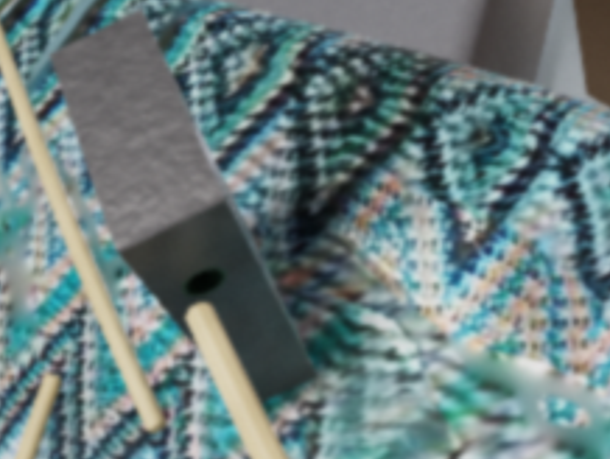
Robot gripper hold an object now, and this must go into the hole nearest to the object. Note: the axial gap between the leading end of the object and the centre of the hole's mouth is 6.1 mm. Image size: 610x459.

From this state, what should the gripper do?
Swing the object's back end 2.2° to the left, pivoting on its leading end. Move the object 3 mm to the right and 2 mm away from the viewer. Then guide it straight in.
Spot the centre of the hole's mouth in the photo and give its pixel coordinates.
(204, 282)
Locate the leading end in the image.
(197, 308)
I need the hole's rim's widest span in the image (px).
41 px
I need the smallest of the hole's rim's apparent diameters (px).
20 px
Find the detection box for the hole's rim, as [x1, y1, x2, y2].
[185, 269, 223, 294]
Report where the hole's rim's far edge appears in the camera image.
(208, 291)
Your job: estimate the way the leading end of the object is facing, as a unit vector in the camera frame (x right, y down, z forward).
[-0.47, -0.83, 0.30]
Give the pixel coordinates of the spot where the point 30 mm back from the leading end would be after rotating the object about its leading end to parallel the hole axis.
(253, 440)
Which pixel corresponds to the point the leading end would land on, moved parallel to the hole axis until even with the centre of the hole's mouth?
(187, 284)
